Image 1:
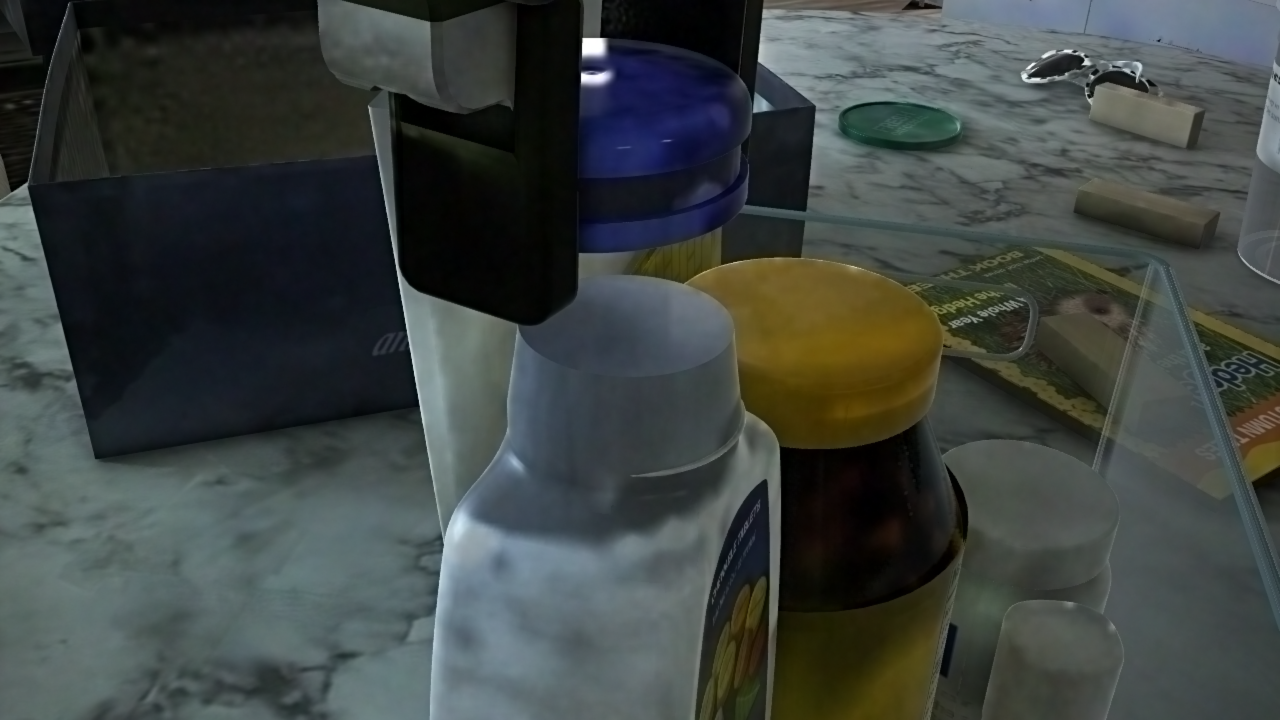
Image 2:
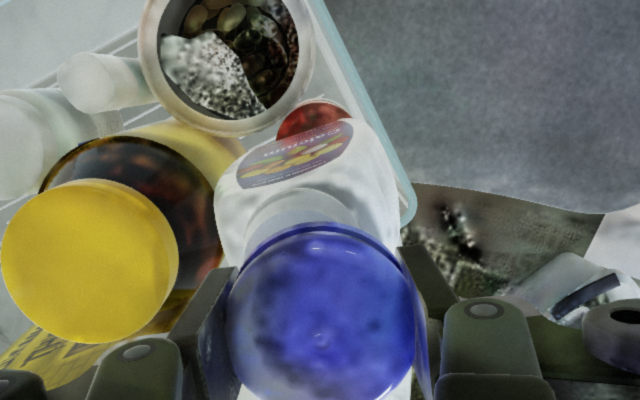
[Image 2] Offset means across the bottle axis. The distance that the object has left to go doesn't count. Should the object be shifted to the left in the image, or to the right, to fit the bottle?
It should be shifted to the left.
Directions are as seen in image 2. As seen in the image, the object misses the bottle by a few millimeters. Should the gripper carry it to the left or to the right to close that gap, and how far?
To the left, 5 mm
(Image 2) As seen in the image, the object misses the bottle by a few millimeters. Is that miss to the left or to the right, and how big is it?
To the right, 5 mm
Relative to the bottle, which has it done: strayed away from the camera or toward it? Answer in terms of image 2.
away
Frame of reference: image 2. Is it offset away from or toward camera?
Away
